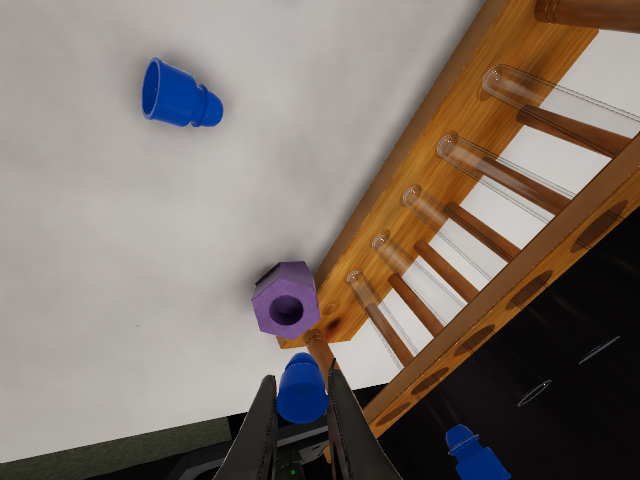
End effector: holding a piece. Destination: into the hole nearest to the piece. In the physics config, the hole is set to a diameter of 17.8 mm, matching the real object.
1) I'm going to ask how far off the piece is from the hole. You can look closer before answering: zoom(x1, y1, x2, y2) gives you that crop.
zoom(240, 280, 410, 450)
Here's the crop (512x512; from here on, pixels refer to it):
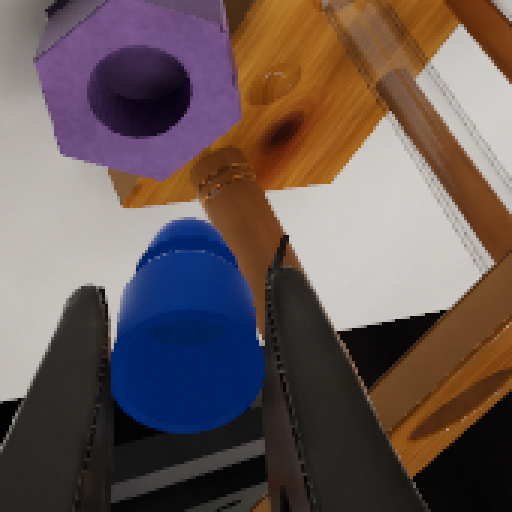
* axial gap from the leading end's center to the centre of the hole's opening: 40.1 mm

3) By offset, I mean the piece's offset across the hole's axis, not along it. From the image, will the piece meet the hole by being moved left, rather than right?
Yes
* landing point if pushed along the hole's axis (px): (188, 78)
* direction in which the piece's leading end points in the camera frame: [-0.06, -0.29, 0.96]
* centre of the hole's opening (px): (139, 92)

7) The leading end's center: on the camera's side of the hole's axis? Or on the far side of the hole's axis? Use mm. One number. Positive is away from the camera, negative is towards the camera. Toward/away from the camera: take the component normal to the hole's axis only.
-3.1

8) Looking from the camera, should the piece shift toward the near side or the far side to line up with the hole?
Far side
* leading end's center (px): (187, 241)

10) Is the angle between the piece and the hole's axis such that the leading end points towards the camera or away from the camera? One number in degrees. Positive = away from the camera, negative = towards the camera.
0
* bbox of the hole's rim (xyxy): [87, 46, 191, 137]
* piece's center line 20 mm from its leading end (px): (187, 373)
